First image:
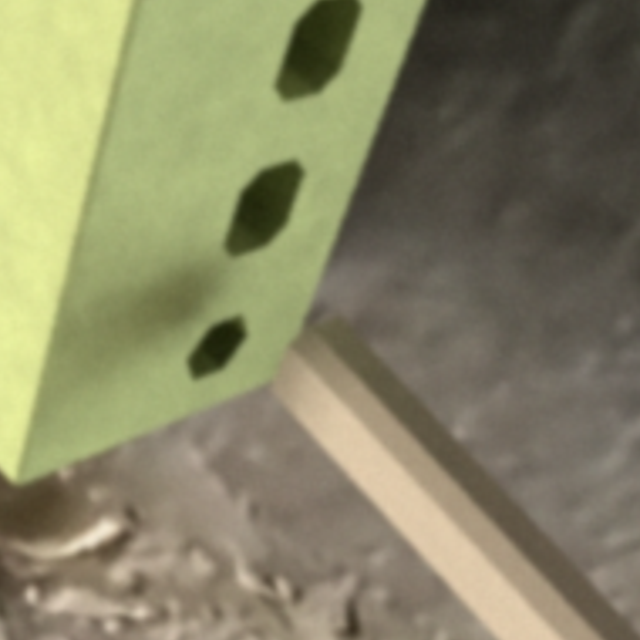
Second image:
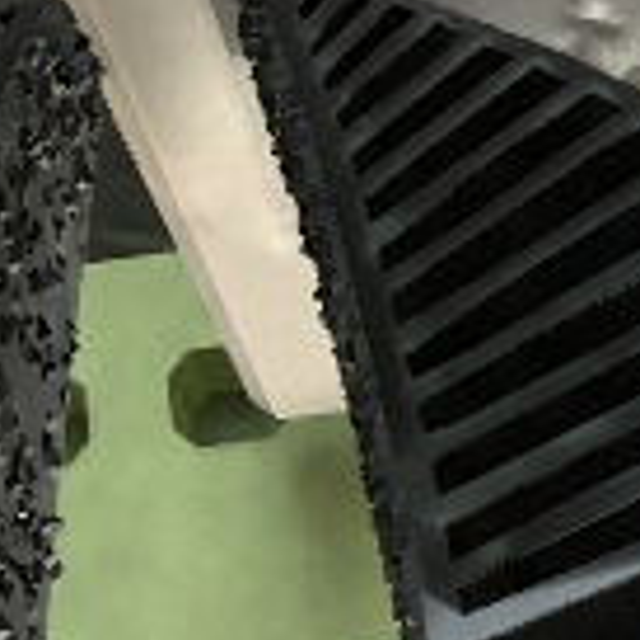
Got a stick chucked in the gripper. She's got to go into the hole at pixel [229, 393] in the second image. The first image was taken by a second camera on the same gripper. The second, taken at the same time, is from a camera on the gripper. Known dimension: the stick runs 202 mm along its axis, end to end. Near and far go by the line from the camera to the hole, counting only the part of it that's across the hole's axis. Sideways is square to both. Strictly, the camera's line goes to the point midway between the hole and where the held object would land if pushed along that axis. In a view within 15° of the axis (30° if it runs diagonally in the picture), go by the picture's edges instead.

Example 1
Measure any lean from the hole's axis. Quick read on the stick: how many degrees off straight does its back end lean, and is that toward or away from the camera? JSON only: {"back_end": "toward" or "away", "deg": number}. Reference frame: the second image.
{"back_end": "toward", "deg": 5}

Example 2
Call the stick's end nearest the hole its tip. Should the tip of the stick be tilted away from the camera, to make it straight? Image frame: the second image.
No

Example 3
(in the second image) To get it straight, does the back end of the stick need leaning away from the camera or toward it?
Away from the camera

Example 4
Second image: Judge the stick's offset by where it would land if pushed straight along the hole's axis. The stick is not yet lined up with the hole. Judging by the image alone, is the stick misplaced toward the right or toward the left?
Toward the right

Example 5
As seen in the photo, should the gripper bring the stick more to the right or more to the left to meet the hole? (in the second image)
It should bring it more to the left.

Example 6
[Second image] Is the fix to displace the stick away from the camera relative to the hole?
Yes

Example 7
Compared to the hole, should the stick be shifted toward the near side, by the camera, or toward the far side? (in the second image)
Toward the far side, 5.0 mm.
